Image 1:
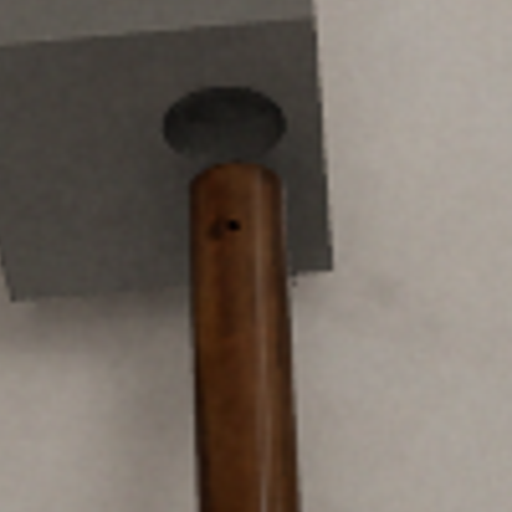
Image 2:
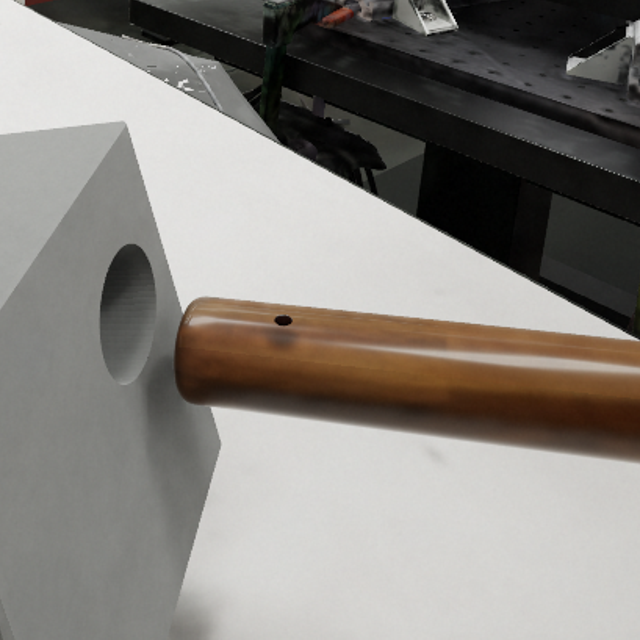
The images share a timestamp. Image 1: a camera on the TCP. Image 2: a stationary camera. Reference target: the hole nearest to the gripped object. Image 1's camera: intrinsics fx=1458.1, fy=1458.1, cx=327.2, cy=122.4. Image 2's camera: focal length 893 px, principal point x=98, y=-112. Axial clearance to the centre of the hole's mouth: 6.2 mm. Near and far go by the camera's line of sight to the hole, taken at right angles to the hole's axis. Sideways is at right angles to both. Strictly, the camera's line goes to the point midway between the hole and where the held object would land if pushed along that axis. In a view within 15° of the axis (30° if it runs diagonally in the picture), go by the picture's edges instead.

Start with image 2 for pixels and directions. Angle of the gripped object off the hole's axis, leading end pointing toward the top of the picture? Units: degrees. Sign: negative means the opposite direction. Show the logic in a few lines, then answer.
Leading end at x=183, y=346
50 mm back along its center line: x=563, y=392
If it were straight, that would be at x=556, y=346
The difference has a component of 49.0 px toward the bottom of the picture
At about 9.24 px/mm, that's 49.0 / 9.24 = 5.3 mm
Its rear end leans asin(5.3 / 50) = 6° that way, so its leading end points toward the top of the picture
Final answer: +6
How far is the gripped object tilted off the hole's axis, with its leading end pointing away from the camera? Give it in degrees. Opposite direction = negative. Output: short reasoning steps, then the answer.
If it were straight, the gripped object would be seen about 68° from end-on
It's seen about 73° from end-on
Its rear end leans 73 - 68 = 5° further from the camera, so its leading end points nearer to the camera
Final answer: -5
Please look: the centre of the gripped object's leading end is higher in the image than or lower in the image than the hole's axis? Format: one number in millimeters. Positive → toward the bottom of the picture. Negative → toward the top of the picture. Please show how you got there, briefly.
Leading end at x=183, y=346, hole at x=129, y=311
Gap along the axis ≈ 6.2 mm
Pushed straight in, it lands at x=144, y=346
Its miss has a component of 35.4 px toward the bottom of the picture
Scale that way ≈ 7.49 px/mm
Offset = 35.4 / 7.49 = 4.7 mm
Final answer: +4.7
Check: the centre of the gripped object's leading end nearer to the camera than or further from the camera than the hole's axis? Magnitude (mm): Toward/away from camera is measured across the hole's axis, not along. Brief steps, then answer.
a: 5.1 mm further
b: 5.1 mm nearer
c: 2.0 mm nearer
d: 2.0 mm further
Image 2: leading end at x=183, y=346, hole at x=129, y=311
Image 1: leading end at x=235, y=178, hole at x=223, y=126
Let g be the gap along the axis, d the offset away from image 2's camera, and s the offset downward in image 2
s ≈ 4.7 mm
In image 2 it looks 7.8 mm out along the axis: 0.91 g + 0.42 d - 0.01 s = 7.8
In image 1 it looks 1.7 mm across the axis (right is positive): 0.84 d - 0.55 s = 1.7
Solving: g = 6.3 mm, d = 5.1 mm
Final answer: a
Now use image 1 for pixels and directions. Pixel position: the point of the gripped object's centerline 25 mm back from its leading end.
x=240, y=296
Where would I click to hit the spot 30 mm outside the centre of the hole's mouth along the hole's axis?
x=228, y=248
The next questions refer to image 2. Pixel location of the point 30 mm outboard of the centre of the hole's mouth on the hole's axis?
x=332, y=307
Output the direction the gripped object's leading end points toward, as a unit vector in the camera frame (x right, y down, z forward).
[-0.92, 0.08, 0.38]
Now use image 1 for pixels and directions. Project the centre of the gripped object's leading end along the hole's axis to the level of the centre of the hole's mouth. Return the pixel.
x=234, y=155
